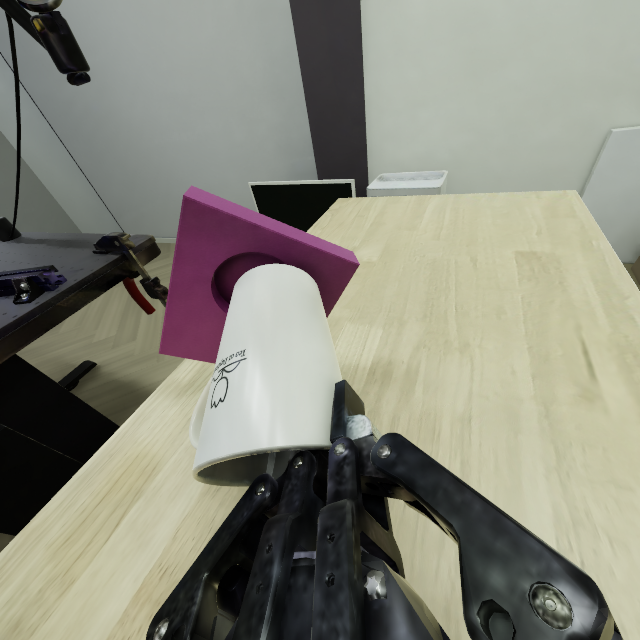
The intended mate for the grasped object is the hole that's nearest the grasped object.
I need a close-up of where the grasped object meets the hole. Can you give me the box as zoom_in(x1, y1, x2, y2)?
zoom_in(100, 210, 430, 540)
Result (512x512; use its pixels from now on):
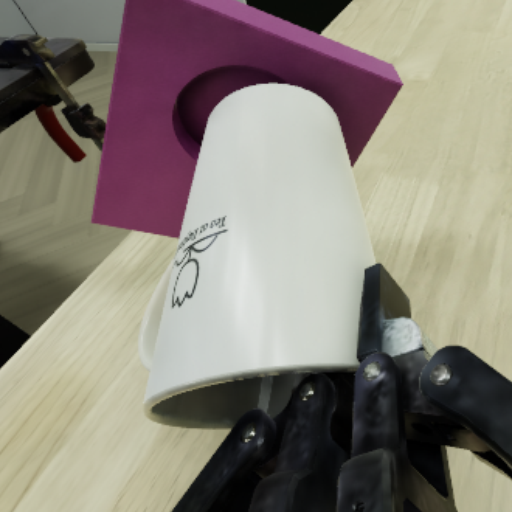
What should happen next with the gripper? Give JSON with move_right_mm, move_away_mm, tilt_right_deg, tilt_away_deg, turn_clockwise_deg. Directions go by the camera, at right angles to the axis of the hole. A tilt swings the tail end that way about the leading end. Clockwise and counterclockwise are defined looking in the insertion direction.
{"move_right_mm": -17.4, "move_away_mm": 3.9, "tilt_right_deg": 1, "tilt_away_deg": -11, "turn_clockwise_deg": 0}
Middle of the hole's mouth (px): (242, 126)
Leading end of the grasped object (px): (275, 131)
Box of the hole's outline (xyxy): [172, 65, 308, 176]
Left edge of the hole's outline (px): (172, 123)
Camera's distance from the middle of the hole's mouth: 23.1 cm
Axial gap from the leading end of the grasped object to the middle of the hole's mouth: 9 mm
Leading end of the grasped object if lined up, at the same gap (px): (242, 136)
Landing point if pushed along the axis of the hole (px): (275, 121)
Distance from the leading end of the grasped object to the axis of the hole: 18 mm
